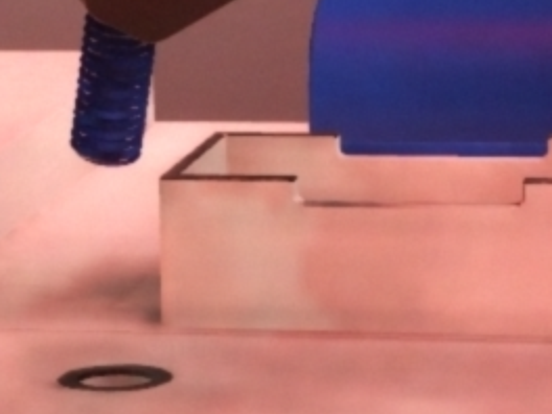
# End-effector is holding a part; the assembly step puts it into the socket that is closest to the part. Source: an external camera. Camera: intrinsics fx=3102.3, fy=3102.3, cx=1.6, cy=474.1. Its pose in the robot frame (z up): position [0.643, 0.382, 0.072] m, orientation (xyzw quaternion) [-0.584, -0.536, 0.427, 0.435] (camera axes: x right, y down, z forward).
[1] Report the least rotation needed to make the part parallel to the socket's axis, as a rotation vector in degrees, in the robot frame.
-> [6, -20, 0]

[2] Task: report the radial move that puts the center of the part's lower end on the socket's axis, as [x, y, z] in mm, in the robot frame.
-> [2.5, 0.3, 0.0]

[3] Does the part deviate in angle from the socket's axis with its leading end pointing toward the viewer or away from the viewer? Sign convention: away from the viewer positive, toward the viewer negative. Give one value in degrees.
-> 20

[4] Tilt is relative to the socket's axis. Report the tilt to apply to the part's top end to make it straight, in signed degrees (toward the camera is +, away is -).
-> -20°

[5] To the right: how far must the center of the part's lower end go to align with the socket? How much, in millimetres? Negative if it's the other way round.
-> 1

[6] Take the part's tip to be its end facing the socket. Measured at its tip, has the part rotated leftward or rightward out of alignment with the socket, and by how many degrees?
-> Leftward, 8°

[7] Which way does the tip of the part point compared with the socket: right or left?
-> Left
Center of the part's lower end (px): (105, 150)
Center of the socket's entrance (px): (115, 377)
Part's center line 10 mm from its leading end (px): (115, 69)
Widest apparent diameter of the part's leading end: 72 px
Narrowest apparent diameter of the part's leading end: 34 px
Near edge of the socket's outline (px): (115, 386)
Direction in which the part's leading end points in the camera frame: [-0.09, 0.82, 0.56]
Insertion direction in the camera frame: [0.03, 0.97, 0.26]
